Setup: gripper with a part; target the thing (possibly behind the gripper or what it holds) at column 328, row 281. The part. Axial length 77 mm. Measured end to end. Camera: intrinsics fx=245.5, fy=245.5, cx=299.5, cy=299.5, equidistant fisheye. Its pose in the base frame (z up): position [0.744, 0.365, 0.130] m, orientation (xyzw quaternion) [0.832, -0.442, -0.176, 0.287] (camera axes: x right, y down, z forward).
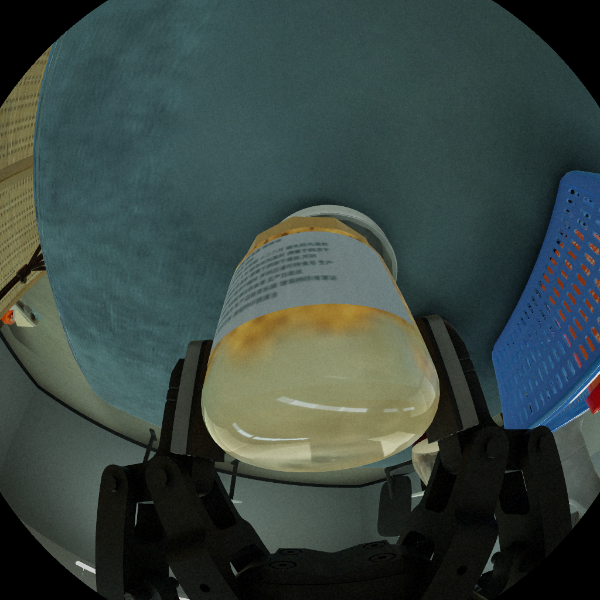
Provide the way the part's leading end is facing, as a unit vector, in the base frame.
[-0.01, 0.07, -1.00]
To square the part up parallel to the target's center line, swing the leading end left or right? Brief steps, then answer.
Leading end at (309, 279)
50 mm back along its center line: (318, 375)
If it were straight, that would be at (307, 372)
The difference has a component of 10.5 px right
At about 3.22 px/mm, that's 10.5 / 3.22 = 3.3 mm
Its rear end leans asin(3.3 / 50) = 4° that way, so its leading end points left
=> Right
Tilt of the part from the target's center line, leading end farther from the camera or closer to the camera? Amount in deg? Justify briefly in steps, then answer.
Leading end at (309, 279)
50 mm back along its center line: (318, 375)
If it were straight, that would be at (307, 372)
The difference has a component of 3.2 px farther from the camera
At about 1.76 px/mm, that's 3.2 / 1.76 = 1.8 mm
Its rear end leans asin(1.8 / 50) = 2° that way, so its leading end points closer to the camera
=> 2° closer
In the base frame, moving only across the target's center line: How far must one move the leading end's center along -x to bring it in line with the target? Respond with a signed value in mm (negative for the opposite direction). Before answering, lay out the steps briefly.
Move right ≈ 9.0 mm, along [0.61, -0.79, 0.00]
Move farther from the camera ≈ 5.4 mm, along [-0.79, -0.61, 0.00]
x: 9.0 × 0.61 + 5.4 × -0.79 = 1.2 mm
=> -1.2
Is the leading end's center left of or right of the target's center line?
Left
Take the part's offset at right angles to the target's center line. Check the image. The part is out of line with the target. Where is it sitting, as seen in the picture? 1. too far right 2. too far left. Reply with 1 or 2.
2
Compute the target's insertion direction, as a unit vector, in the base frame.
[0.00, 0.00, -1.00]
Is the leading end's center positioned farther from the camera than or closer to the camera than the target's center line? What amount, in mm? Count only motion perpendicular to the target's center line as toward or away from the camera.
5.4 mm closer
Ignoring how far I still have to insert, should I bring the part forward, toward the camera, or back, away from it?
I should bring it back.
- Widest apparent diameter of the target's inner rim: 130 px
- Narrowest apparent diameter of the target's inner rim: 108 px
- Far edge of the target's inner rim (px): (329, 327)
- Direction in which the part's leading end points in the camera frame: [-0.03, -0.66, 0.75]
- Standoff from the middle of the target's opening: 5.8 mm
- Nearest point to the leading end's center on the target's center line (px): (329, 288)
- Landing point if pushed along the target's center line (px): (309, 272)
